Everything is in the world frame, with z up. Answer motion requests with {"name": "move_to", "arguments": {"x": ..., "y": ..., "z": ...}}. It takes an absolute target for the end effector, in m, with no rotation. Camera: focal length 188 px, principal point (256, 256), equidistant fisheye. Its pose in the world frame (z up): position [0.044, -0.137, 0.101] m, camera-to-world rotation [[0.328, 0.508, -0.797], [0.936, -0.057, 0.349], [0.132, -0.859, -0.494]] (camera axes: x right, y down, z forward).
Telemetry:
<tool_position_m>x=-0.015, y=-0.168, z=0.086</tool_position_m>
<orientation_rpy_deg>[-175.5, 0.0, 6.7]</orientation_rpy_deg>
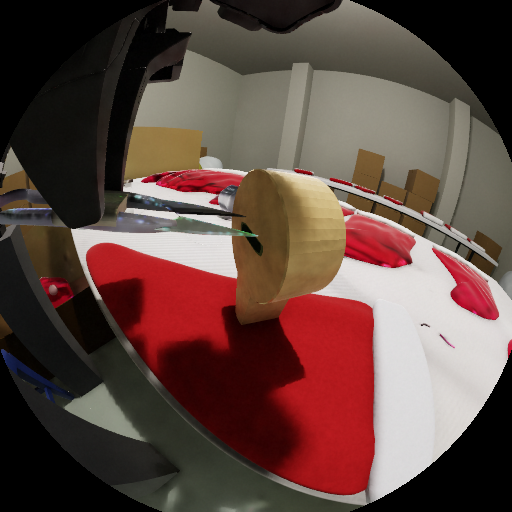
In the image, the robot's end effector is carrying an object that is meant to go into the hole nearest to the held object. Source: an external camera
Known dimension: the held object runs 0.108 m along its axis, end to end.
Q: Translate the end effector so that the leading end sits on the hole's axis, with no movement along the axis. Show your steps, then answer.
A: Now at x=-0.015, y=-0.168, z=0.086
Move by x=-0.004, y=0.000, z=-0.007
x: -0.015 - 0.004 = -0.019
y: -0.168 + 0.000 = -0.168
z: 0.086 - 0.007 = 0.079
=> {"name": "move_to", "arguments": {"x": -0.019, "y": -0.168, "z": 0.079}}

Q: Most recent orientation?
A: [-175.5, 0.0, 6.7]
